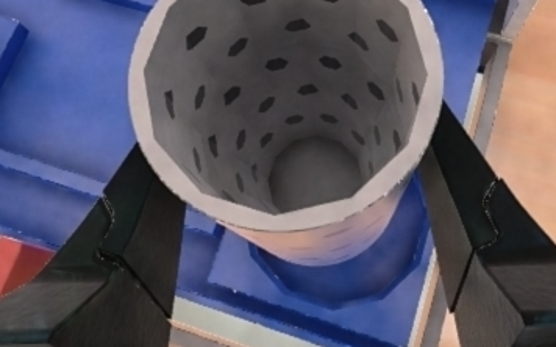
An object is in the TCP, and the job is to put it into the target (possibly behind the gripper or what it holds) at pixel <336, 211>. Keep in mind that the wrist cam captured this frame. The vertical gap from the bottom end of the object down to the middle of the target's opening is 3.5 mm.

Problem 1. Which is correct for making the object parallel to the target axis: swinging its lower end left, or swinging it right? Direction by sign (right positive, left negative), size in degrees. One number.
-1
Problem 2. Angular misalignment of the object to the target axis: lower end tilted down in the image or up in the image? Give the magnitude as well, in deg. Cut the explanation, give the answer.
up, 3°
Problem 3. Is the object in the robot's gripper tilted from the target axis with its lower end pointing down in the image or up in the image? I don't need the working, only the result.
up
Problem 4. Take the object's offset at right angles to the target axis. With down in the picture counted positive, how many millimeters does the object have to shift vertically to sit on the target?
9.7 mm
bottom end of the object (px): (315, 183)
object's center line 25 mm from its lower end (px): (311, 168)
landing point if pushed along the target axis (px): (316, 185)
